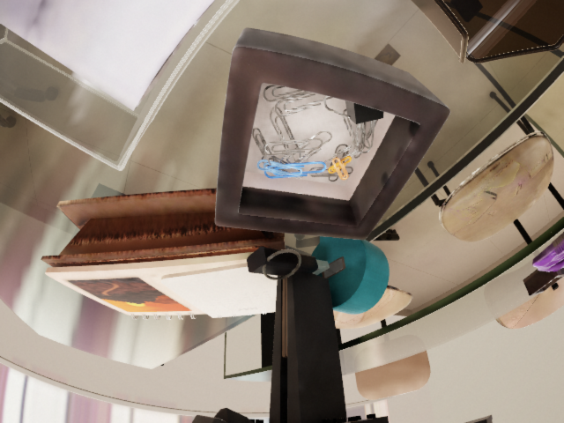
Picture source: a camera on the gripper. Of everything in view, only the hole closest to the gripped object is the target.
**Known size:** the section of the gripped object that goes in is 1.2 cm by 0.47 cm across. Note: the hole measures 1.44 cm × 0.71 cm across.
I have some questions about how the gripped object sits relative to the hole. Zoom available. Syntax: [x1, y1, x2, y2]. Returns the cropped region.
[260, 210, 380, 330]
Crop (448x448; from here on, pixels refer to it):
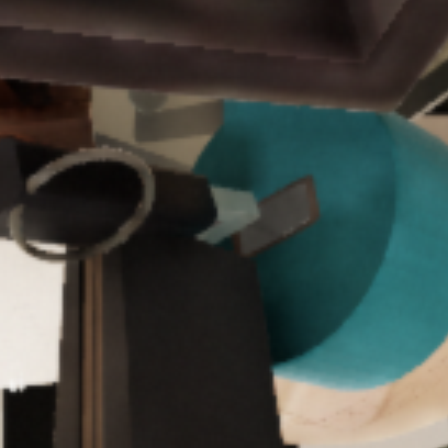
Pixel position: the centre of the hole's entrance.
(273, 219)
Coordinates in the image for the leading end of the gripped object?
(228, 221)
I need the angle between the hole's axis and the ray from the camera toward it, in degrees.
45°
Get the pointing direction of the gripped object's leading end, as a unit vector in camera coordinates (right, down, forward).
[0.73, 0.23, 0.64]
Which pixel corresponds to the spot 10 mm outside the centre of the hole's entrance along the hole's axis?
(229, 202)
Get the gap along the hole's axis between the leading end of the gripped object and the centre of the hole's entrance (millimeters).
6.2 mm
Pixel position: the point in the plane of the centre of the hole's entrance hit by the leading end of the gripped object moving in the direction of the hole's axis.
(254, 231)
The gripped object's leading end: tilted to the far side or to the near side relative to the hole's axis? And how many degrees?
Far side, 9°
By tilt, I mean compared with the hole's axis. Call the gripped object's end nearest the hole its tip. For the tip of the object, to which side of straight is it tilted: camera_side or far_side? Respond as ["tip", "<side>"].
["tip", "far_side"]
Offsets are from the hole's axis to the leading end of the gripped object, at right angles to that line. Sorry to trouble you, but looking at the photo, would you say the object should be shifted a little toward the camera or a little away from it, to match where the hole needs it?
toward
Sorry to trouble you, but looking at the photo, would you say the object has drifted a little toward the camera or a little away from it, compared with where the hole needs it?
away
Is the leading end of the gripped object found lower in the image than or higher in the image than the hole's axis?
Lower
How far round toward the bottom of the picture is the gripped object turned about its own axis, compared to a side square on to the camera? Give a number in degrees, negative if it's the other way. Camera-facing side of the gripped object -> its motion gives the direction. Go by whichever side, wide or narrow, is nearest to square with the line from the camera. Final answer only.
-31
